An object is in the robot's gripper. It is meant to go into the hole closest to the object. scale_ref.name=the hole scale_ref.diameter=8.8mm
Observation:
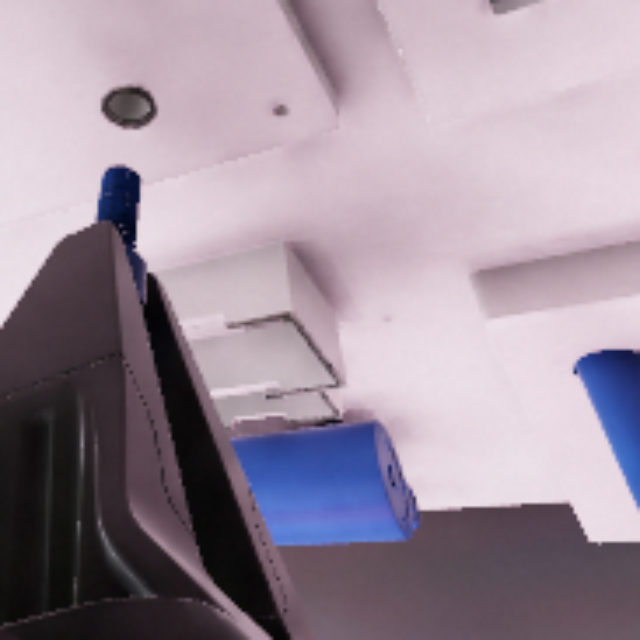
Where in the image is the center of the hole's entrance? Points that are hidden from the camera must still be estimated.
(129, 107)
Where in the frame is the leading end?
(121, 178)
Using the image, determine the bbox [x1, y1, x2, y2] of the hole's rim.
[109, 92, 149, 122]
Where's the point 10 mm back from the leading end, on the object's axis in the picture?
(117, 217)
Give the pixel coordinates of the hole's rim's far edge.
(127, 122)
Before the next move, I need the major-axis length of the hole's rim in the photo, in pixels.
41
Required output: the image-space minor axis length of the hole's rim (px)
29
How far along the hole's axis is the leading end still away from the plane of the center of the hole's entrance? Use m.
0.0168 m
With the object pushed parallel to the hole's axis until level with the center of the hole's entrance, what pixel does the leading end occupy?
(129, 119)
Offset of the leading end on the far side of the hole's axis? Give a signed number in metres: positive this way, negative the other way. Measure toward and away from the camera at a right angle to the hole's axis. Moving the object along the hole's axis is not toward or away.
0.0037
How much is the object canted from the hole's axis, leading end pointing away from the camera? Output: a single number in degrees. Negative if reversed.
1
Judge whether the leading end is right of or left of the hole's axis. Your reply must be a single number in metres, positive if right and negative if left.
0.0004
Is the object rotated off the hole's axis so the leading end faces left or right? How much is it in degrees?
0 deg
